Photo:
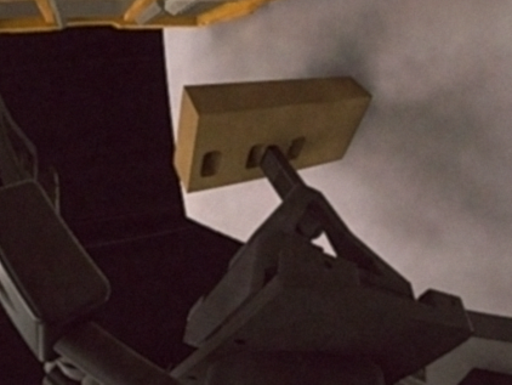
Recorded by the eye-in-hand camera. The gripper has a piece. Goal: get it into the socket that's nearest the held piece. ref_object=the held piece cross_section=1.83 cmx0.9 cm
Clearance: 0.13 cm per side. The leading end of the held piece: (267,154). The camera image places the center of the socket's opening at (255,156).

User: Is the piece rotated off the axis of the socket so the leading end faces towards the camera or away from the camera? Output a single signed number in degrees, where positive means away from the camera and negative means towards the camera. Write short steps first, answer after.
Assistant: If it were straight, the piece would be seen about 55° from end-on
It's seen about 55° from end-on
Its rear end leans 55 - 55 = 0°
So: 0
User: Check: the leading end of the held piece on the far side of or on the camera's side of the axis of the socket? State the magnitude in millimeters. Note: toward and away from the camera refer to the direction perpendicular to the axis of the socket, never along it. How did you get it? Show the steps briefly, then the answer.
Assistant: Leading end at (267,154), socket at (255,156)
Gap along the axis ≈ 0.2 mm
Pushed straight in, it lands at (267,154)
Its miss has a component of 4.4 px away from the camera
Scale that way ≈ 0.97 px/mm
Offset = 4.4 / 0.97 = 4.5 mm
So: Far side, 4.5 mm
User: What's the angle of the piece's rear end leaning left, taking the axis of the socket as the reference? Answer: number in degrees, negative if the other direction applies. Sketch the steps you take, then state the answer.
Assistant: Leading end at (267,154)
50 mm back along its center line: (312,218)
If it were straight, that would be at (311,219)
The difference has a component of 0.7 px right
At about 1.93 px/mm, that's 0.7 / 1.93 = 0.4 mm
Its rear end leans asin(0.4 / 50) = 0° that way
So: 0
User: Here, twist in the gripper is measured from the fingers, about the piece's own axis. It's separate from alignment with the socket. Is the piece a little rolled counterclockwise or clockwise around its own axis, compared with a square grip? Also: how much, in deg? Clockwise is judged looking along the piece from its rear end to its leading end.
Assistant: Counterclockwise, 11°
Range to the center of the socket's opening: 20.3 cm
